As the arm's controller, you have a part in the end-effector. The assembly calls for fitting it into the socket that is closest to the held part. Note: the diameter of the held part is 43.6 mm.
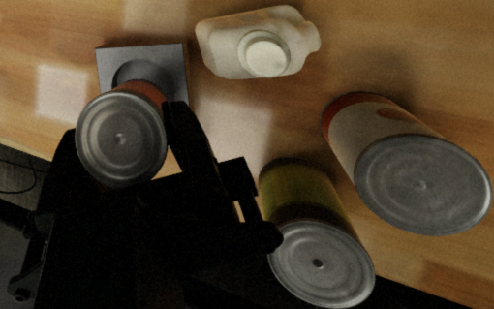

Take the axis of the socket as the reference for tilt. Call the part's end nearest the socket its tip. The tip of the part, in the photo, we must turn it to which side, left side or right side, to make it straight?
right
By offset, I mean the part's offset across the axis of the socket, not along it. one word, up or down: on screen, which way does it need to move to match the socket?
up
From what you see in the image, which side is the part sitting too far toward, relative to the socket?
The right
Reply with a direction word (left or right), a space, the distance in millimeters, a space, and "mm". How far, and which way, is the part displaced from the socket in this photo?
right 4 mm
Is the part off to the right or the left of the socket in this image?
The right
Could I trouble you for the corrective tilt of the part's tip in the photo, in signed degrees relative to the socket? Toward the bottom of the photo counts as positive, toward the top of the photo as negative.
-11°
